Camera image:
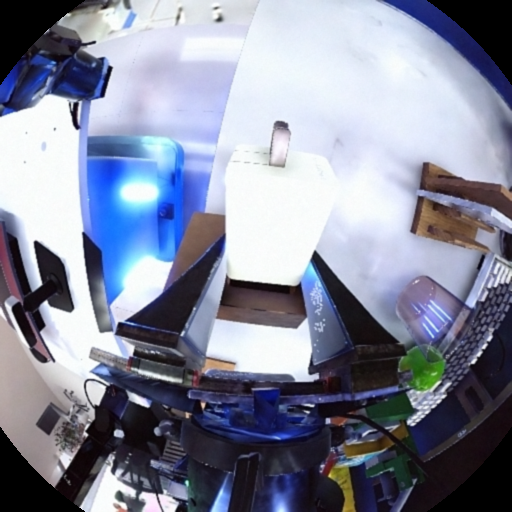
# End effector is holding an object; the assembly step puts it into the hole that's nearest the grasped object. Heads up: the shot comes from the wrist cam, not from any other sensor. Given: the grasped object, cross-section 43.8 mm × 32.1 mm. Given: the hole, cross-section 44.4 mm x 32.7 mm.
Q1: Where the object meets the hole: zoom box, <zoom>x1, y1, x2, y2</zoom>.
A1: <zoom>170, 90, 410, 330</zoom>
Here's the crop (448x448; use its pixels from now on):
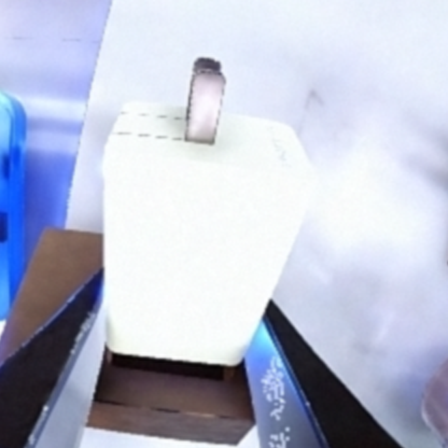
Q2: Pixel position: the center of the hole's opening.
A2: [173, 333]
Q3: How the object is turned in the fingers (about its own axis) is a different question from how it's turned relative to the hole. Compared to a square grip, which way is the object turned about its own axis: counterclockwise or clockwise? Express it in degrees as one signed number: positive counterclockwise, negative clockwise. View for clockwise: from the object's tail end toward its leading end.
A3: -0.9
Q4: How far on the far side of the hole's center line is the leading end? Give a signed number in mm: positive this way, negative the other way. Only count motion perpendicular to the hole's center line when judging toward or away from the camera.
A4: -2
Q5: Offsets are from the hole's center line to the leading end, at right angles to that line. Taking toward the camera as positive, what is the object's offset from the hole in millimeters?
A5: 2 mm
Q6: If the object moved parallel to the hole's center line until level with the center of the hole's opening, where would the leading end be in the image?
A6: [172, 338]
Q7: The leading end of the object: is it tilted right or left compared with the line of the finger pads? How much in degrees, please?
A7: Left, 0.3°
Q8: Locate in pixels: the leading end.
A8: [176, 320]
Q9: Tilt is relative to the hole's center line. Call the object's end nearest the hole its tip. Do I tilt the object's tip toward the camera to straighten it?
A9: No.
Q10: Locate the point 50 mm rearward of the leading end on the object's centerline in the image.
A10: [202, 190]
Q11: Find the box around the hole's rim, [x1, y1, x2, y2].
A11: [104, 290, 234, 382]
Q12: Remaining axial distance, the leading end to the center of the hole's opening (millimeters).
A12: 12 mm
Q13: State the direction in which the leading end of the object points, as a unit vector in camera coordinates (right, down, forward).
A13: [-0.09, 0.65, 0.75]
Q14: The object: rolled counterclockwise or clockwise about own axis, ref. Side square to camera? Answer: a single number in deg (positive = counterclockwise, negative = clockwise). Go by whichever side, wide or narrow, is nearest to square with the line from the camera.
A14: 6.2
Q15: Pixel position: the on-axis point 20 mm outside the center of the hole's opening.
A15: [181, 299]
